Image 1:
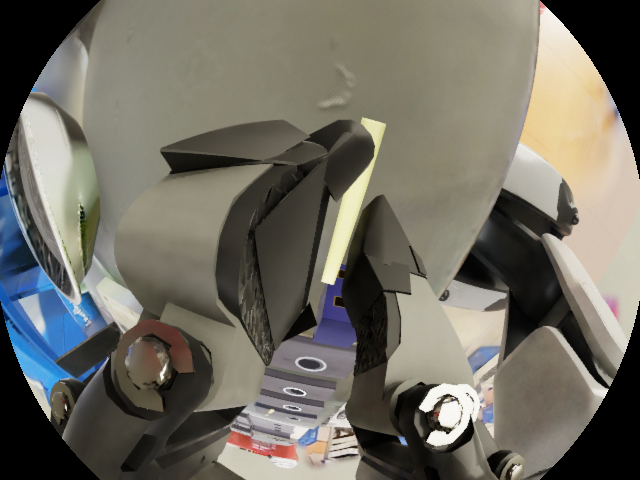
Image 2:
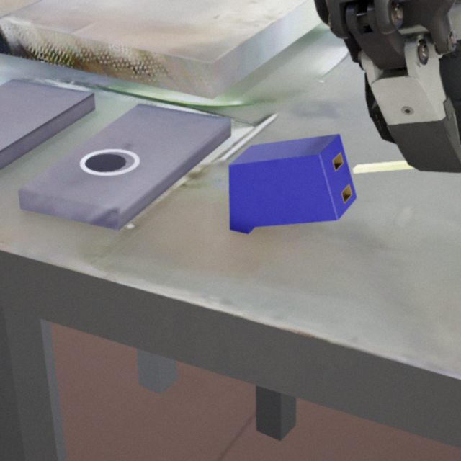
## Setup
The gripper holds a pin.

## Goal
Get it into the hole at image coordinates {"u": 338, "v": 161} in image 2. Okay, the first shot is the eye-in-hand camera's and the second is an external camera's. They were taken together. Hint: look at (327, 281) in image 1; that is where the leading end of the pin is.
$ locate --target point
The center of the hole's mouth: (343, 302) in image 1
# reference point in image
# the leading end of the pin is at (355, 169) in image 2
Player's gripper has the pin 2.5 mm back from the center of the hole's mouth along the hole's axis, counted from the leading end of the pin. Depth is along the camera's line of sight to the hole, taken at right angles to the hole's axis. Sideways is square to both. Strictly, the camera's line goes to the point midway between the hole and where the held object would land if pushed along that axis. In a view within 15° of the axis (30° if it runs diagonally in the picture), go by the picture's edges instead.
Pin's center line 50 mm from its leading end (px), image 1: (357, 180)
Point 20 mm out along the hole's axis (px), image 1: (356, 279)
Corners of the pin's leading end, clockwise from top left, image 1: (322, 277), (334, 281), (333, 285), (321, 281)
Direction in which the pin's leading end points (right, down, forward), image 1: [-0.13, 0.65, 0.75]
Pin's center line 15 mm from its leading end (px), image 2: (391, 166)
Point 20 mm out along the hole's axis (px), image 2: (385, 156)
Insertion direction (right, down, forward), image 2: [-0.85, 0.07, 0.52]
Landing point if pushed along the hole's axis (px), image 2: (350, 169)
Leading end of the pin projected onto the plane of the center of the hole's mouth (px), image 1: (326, 284)

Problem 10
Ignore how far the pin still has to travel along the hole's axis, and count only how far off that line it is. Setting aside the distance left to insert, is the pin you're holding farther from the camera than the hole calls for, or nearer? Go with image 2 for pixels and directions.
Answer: Farther

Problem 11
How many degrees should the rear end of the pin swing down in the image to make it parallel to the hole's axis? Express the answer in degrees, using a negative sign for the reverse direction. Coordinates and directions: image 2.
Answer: -1

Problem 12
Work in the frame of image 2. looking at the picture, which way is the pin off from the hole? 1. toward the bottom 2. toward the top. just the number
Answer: 1

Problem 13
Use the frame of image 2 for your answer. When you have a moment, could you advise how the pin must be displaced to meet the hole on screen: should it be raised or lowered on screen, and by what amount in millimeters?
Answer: Raised, 3.6 mm

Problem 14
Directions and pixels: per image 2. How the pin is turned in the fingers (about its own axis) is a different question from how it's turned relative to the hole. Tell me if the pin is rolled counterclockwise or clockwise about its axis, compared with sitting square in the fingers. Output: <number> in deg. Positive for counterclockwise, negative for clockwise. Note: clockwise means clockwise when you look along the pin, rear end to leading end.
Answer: -6

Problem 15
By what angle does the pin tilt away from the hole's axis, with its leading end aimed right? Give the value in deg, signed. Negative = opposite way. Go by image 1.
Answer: 1
